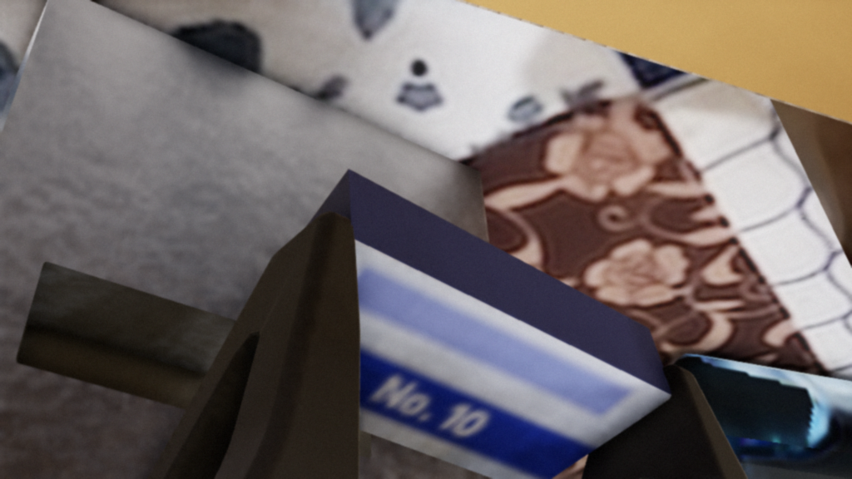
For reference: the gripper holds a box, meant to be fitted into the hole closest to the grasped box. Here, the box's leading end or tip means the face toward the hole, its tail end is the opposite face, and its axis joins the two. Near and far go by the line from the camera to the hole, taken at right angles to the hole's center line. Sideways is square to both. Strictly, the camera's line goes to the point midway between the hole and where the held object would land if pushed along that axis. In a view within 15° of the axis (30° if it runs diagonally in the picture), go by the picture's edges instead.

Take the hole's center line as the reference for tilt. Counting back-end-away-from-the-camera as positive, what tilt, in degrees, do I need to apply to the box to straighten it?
-9 degrees
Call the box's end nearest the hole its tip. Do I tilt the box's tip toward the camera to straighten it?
No.
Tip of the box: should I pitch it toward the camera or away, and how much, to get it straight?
Away, 9°
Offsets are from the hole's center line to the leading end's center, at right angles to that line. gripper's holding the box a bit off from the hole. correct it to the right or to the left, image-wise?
to the left
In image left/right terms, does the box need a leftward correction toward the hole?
Yes
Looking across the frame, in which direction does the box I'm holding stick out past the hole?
To the right.
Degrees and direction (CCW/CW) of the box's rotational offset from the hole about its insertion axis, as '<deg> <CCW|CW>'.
2 CW
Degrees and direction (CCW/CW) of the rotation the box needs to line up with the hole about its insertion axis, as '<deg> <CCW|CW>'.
2 CCW
